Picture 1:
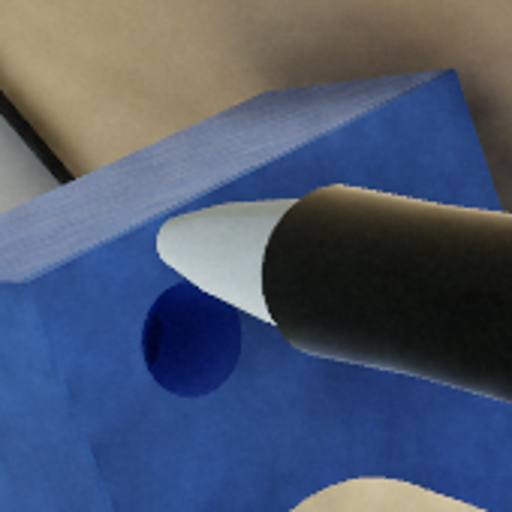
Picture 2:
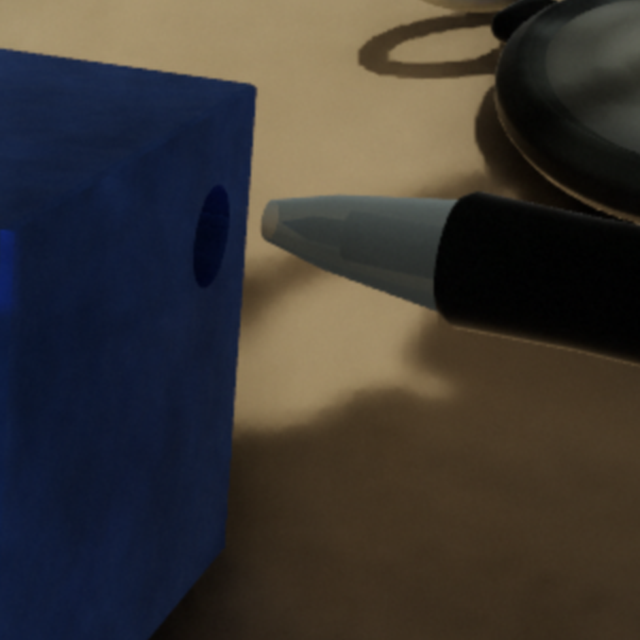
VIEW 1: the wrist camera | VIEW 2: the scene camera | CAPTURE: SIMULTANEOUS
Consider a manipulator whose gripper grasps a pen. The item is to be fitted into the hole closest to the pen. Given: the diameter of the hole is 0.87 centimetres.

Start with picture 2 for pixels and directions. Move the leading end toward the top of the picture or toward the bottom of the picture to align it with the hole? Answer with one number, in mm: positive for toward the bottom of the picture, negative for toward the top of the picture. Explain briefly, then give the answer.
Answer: Leading end at [269, 220], hole at [211, 236]
Gap along the axis ≈ 2.5 mm
Pushed straight in, it lands at [242, 215]
Its miss has a component of 25.9 px toward the top of the picture
Scale that way ≈ 11.81 px/mm
Offset = 25.9 / 11.81 = 2.2 mm
So: 2.2
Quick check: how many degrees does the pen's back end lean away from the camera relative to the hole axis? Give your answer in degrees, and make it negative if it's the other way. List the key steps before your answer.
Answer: If it were straight, the pen would be seen about 74° from end-on
It's seen about 66° from end-on
Its back end leans 74 - 66 = 8° nearer to the camera, so its leading end points further from the camera
So: -8
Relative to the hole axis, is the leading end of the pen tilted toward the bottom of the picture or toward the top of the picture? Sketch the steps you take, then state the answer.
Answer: Leading end at [269, 220]
30 mm back along its center line: [611, 288]
If it were straight, that would be at [621, 278]
The difference has a component of 11.0 px toward the bottom of the picture
At about 12.54 px/mm, that's 11.0 / 12.54 = 0.9 mm
Its back end leans asin(0.9 / 30) = 2° that way, so its leading end points toward the top of the picture
So: up
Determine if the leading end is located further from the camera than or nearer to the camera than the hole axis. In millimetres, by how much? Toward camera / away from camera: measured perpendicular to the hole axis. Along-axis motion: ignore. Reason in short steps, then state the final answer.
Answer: Picture 2: leading end at [269, 220], hole at [211, 236]
Picture 1: leading end at [177, 240], hole at [192, 339]
Let g be the gap along the axis, d the offset away from picture 2's camera, and s the offset downward in picture 2
s ≈ -2.2 mm
In picture 2 it looks 4.7 mm out along the axis: 0.95 g + 0.31 d = 4.7
In picture 1 it looks -7.0 mm across the axis (down is positive): -0.99 d - 0.17 s = -7.0
Solving: g = 2.5 mm, d = 7.4 mm
So: 7.4 mm further
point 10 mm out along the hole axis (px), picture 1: [270, 342]
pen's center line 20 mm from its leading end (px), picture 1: [352, 274]
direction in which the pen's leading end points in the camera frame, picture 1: [-0.66, -0.07, 0.75]
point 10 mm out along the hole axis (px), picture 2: [327, 256]
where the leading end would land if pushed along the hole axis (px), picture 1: [159, 241]
